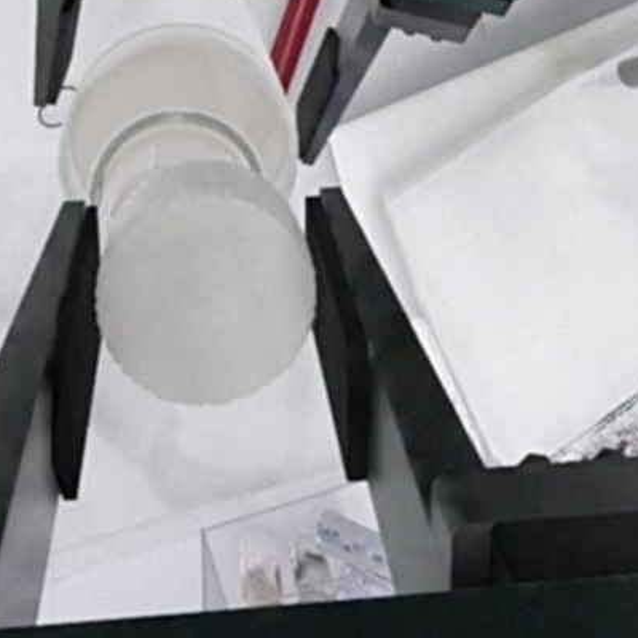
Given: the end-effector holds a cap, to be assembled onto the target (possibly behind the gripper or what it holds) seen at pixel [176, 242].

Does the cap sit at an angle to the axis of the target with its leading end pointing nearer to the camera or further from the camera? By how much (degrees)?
5 degrees further
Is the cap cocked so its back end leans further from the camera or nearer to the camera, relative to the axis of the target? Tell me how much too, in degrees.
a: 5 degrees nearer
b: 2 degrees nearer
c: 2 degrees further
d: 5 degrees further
a
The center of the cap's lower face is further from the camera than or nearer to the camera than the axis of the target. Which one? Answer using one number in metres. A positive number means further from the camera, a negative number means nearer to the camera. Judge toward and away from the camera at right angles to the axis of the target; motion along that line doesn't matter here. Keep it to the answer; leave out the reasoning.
0.000
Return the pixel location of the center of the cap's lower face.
(205, 255)
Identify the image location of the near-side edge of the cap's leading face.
(204, 157)
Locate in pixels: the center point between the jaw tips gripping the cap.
(205, 254)
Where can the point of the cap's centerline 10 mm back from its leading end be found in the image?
(206, 278)
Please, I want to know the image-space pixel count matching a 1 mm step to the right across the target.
5.0
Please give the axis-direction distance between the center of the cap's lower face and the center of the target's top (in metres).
0.006
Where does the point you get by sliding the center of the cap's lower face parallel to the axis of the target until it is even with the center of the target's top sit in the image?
(204, 240)
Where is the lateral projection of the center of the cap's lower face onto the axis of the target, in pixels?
(175, 256)
